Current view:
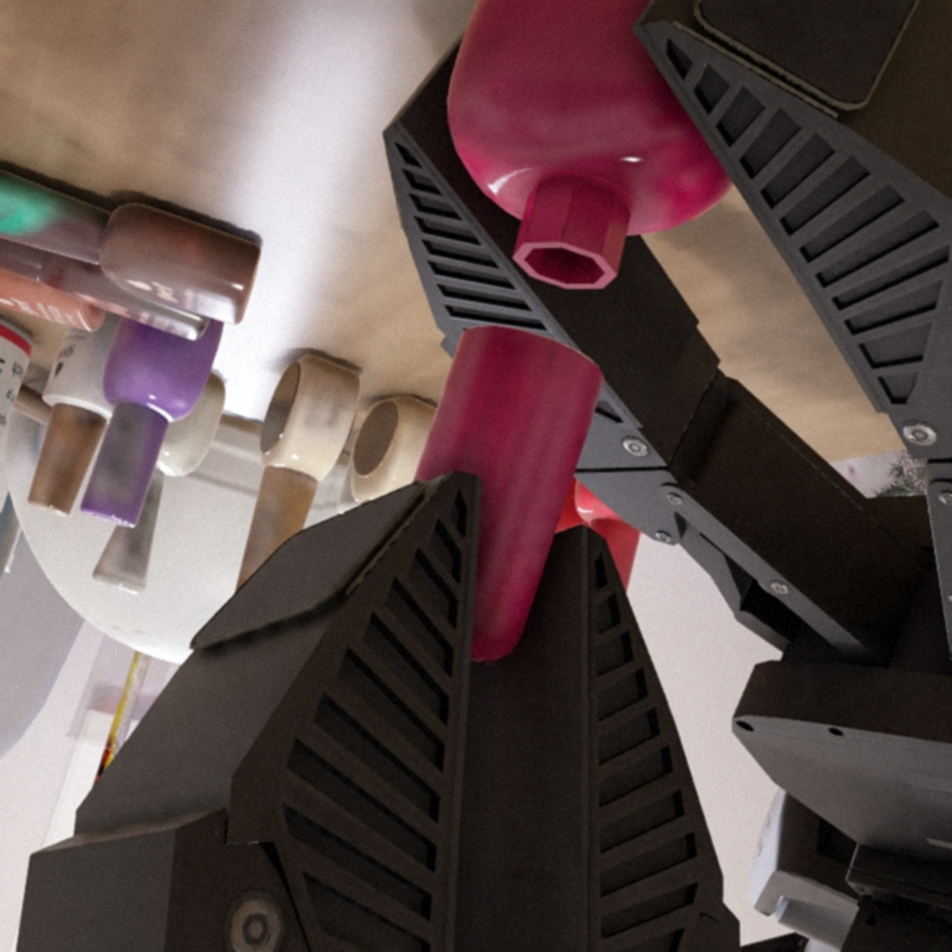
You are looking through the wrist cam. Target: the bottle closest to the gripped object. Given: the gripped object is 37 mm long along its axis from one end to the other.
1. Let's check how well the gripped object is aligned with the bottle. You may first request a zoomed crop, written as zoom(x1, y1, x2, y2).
zoom(190, 70, 720, 600)
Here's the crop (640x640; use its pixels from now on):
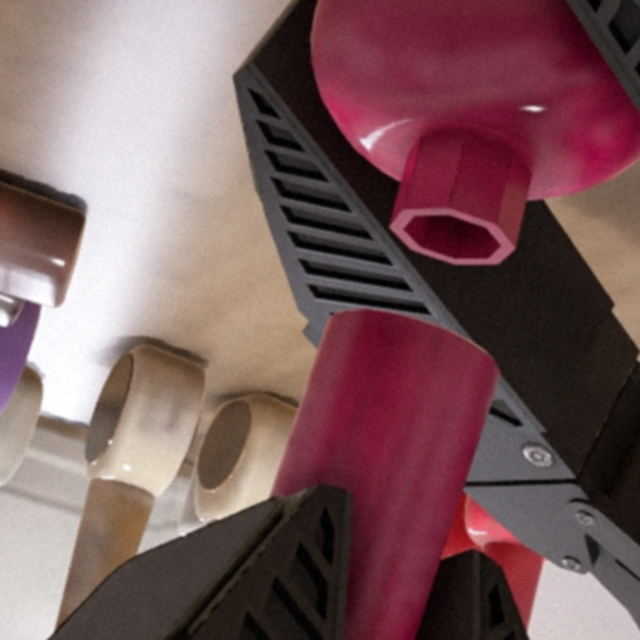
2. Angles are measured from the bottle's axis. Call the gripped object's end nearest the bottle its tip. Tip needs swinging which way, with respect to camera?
Away from the camera.
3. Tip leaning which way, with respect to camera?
Toward the camera.
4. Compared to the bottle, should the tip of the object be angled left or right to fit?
Left.
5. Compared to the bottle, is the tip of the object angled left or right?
Right.
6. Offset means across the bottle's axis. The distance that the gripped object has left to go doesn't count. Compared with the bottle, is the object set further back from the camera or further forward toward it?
Further forward
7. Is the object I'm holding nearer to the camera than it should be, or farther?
It's nearer than it should be.
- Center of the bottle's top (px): [452, 238]
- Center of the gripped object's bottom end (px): [415, 343]
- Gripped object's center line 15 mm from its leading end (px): [369, 485]
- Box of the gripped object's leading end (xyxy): [329, 305, 502, 379]
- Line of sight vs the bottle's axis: 65.5 degrees
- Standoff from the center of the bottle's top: 14.7 mm
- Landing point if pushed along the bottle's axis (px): [448, 211]
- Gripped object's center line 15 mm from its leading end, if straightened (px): [380, 486]
